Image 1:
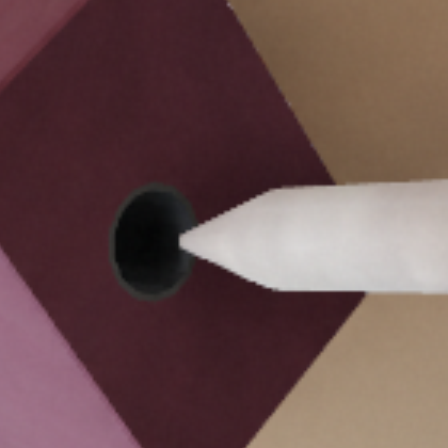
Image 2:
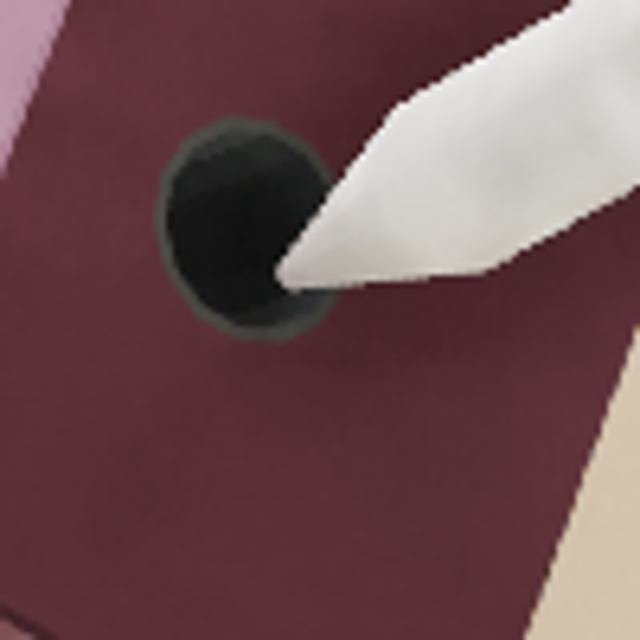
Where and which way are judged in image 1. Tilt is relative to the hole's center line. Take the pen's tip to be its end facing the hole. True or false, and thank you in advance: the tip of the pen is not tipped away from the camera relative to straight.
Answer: False
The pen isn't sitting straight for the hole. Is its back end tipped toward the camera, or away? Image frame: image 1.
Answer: Toward
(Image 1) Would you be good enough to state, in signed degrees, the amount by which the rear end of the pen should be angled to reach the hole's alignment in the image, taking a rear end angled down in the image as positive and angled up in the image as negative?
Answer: +4°
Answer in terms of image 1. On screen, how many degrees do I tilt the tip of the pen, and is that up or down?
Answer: 4°, up
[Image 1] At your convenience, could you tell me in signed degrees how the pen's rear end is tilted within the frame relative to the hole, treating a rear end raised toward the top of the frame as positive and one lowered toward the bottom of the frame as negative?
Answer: +4°
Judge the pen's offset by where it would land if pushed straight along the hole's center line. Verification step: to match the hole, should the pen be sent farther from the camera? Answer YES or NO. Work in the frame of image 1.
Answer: NO
